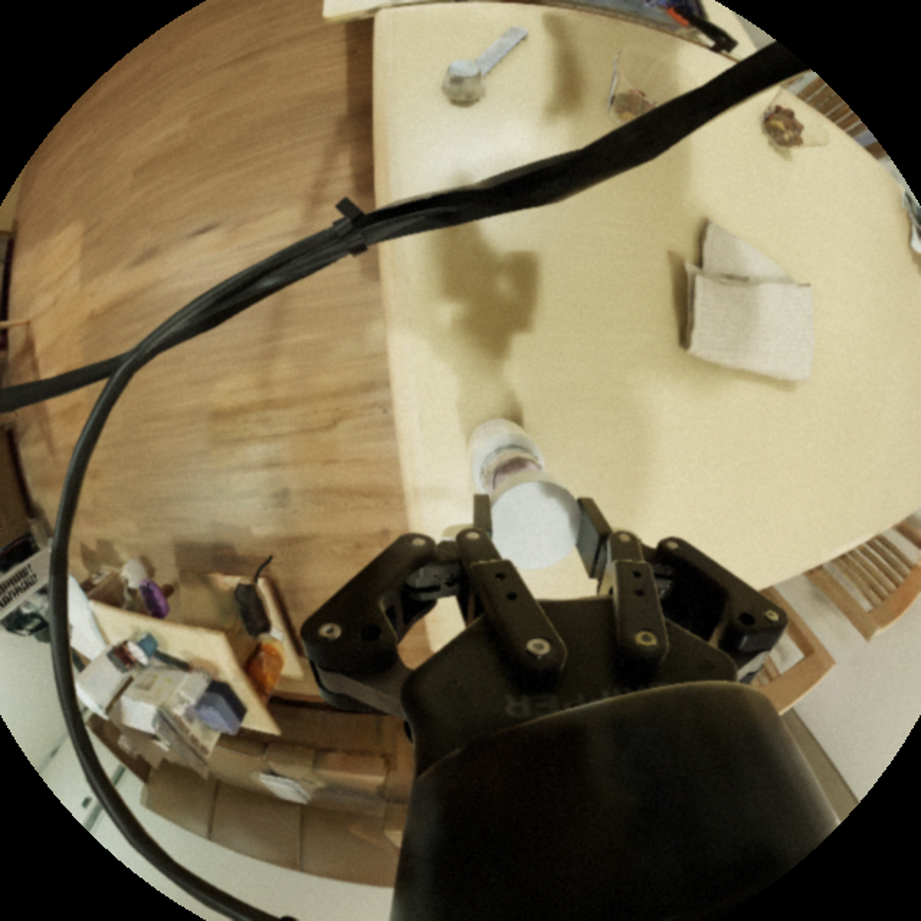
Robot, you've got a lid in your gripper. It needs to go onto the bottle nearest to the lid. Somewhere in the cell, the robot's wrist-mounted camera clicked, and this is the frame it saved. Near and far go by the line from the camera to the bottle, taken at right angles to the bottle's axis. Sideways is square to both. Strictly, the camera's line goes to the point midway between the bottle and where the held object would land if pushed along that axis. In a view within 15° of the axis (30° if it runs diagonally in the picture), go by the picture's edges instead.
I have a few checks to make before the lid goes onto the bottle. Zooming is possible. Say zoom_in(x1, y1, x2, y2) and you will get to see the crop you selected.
zoom_in(440, 450, 620, 630)
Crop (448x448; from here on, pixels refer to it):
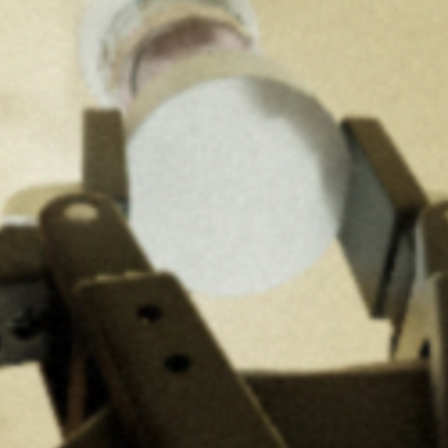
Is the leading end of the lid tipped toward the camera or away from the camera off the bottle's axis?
Away
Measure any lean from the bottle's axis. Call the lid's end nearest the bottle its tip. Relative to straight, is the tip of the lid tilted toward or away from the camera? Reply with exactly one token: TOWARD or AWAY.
AWAY
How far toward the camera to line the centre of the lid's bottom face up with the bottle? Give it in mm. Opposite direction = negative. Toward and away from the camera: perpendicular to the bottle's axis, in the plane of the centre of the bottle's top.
0
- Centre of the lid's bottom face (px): [225, 159]
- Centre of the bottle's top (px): [194, 93]
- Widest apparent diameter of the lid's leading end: 223 px
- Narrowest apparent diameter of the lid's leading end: 205 px
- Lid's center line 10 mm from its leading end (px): [231, 178]
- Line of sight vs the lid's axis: 22°
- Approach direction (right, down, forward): [-0.01, -0.27, 0.96]
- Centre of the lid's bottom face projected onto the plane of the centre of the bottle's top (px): [194, 94]
